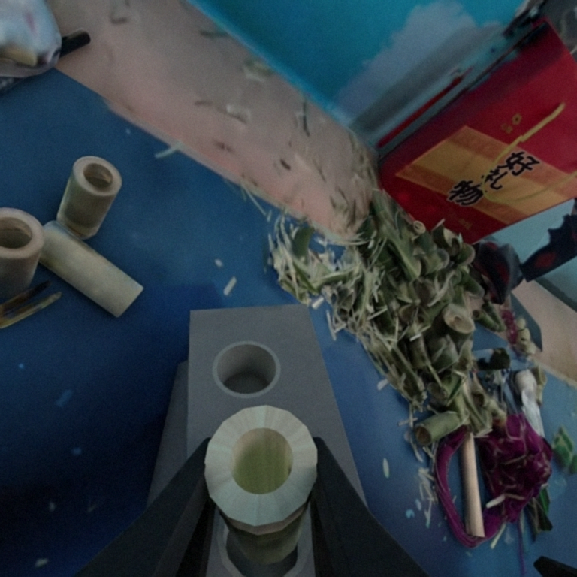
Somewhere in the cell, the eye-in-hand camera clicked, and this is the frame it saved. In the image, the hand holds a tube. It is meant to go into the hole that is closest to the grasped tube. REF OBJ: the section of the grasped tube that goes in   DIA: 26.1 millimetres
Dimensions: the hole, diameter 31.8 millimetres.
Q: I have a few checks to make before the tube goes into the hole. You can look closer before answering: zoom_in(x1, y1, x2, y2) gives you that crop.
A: zoom_in(160, 367, 370, 577)
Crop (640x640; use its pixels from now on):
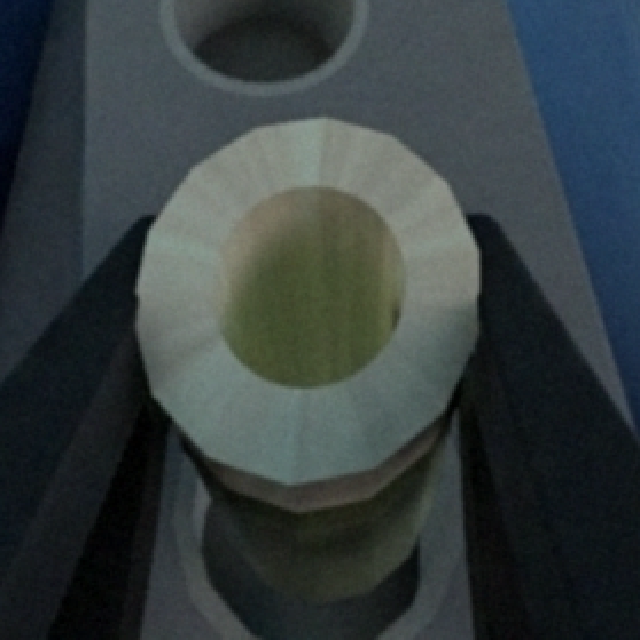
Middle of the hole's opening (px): [321, 494]
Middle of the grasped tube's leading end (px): [327, 468]
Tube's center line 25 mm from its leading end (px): [321, 413]
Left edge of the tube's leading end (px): [218, 466]
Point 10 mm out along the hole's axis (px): [326, 471]
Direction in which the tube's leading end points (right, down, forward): [-0.02, 0.69, 0.72]
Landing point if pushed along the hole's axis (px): [322, 491]
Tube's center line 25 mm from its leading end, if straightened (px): [341, 397]

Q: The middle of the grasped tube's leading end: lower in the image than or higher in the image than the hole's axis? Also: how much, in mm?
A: 0.4 mm higher

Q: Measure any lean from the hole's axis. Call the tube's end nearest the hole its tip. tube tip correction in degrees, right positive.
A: -5

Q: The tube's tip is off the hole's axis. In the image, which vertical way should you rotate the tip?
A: Down
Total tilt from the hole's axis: 6°
